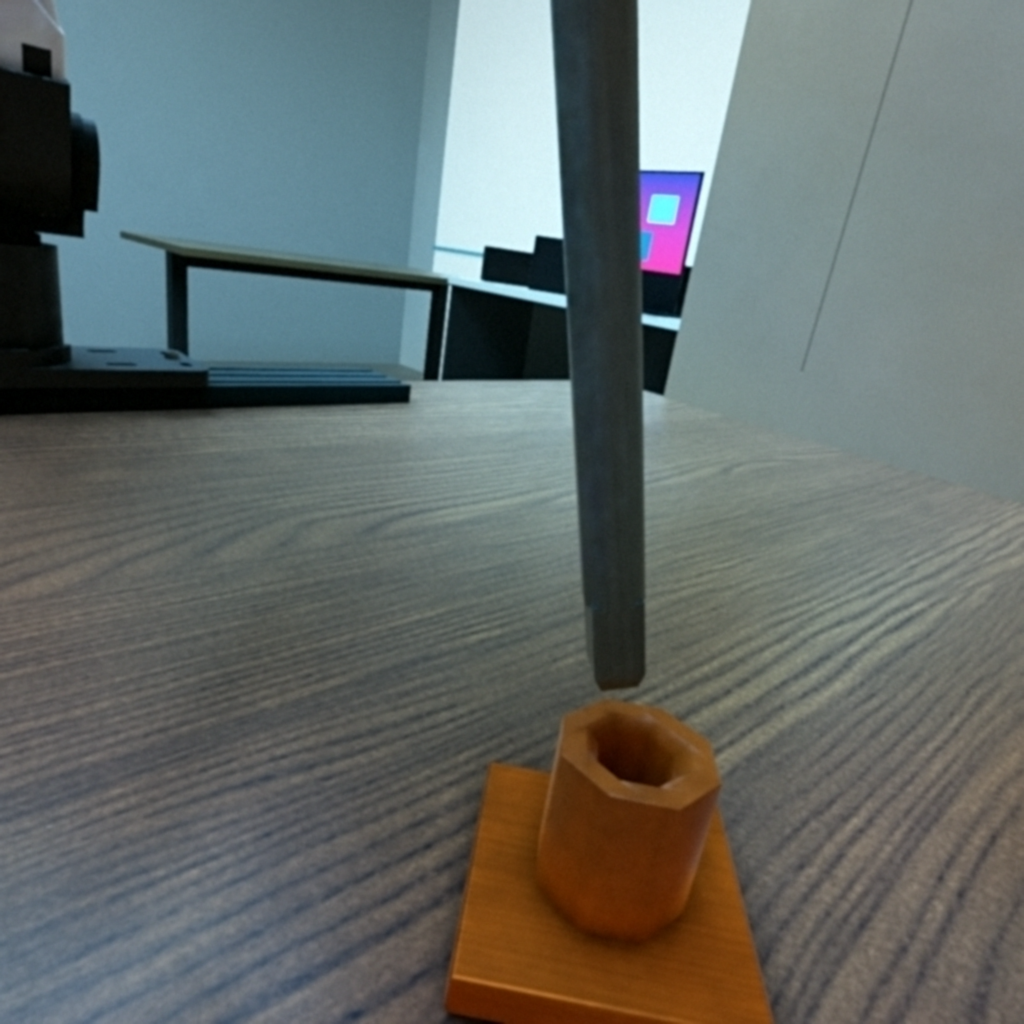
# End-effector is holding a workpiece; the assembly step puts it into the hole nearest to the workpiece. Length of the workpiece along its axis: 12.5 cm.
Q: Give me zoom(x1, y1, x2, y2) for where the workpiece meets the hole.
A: zoom(420, 500, 770, 850)
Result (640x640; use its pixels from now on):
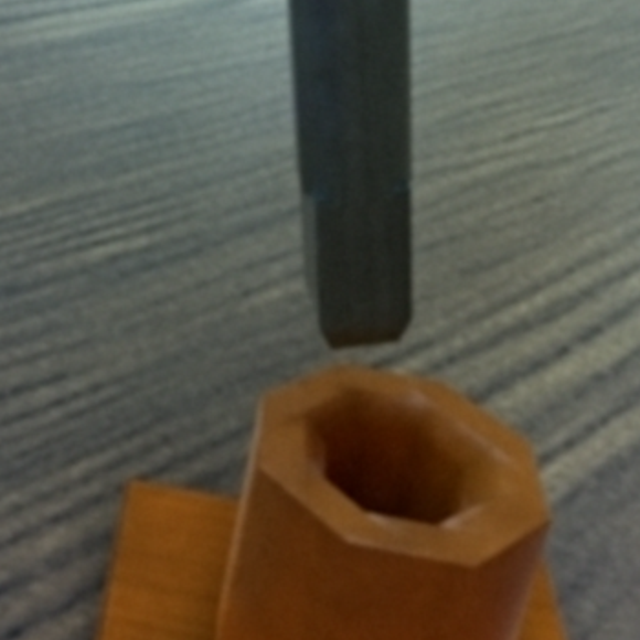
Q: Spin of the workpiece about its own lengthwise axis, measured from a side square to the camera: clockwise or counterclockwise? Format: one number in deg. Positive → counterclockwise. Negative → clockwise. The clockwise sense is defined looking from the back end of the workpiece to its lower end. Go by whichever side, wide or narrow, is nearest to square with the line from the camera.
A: 11
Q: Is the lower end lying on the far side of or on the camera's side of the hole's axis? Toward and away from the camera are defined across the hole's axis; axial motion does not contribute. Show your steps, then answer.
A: Lower end at [358, 326], hole at [400, 453]
Gap along the axis ≈ 13.1 mm
Pushed straight in, it lands at [330, 449]
Its miss has a component of 16.7 px towards the camera
Scale that way ≈ 6.66 px/mm
Offset = 16.7 / 6.66 = 2.5 mm
Final answer: camera's side
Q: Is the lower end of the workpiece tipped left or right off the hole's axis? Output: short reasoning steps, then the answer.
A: Lower end at [358, 326]
20 mm back along its center line: [351, 125]
If it were straight, that would be at [405, 120]
The difference has a component of 49.3 px left
At about 12.38 px/mm, that's 49.3 / 12.38 = 4.0 mm
Its back end leans asin(4.0 / 20) = 12° that way, so its lower end points right
Final answer: right
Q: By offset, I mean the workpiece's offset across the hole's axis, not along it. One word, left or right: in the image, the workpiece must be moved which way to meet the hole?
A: right
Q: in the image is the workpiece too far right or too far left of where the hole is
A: too far left
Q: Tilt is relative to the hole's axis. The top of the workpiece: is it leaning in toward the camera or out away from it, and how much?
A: In toward the camera, 8 degrees
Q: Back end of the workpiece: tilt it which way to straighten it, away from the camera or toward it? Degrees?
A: Away from the camera, 8°
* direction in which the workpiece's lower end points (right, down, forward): [0.09, 0.91, 0.40]
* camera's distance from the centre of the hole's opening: 12.6 cm
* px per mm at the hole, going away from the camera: 6.6
